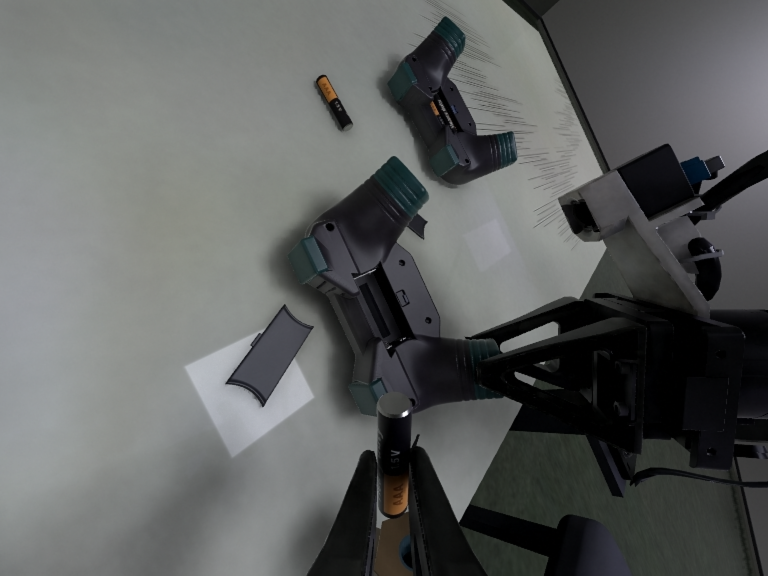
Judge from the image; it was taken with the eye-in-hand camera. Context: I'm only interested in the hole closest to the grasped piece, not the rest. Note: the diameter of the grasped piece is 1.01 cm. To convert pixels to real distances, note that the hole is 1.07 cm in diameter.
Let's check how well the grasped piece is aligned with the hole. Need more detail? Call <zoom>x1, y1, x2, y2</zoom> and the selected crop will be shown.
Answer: <zoom>270, 366, 480, 576</zoom>
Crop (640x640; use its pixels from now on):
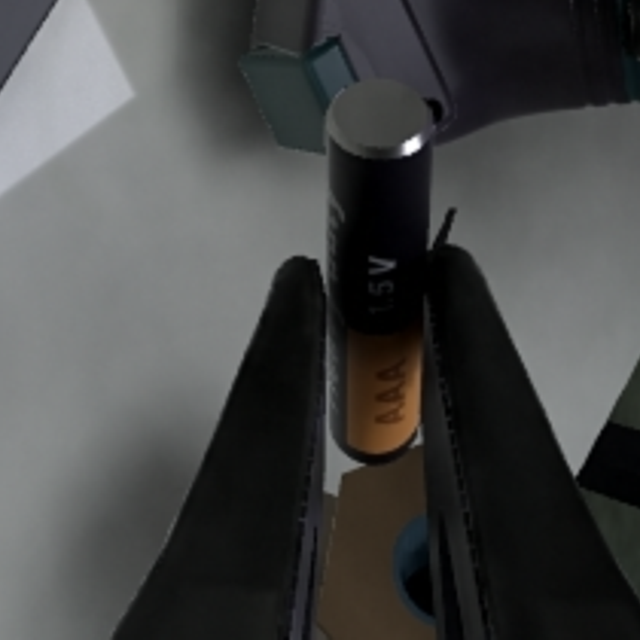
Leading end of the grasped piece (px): (373, 425)
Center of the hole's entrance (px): (440, 566)
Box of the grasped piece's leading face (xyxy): [329, 381, 417, 473]
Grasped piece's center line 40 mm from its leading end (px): (379, 147)
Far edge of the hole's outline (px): (441, 518)
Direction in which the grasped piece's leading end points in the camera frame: [0.00, 0.93, 0.38]
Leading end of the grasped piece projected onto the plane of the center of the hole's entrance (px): (371, 597)

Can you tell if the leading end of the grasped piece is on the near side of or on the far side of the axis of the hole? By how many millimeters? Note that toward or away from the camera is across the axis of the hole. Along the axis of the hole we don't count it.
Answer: Near side, 4.0 mm

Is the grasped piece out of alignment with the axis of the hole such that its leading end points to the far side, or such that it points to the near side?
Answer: Near side

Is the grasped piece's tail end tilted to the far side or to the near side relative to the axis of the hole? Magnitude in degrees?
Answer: Far side, 1.8°
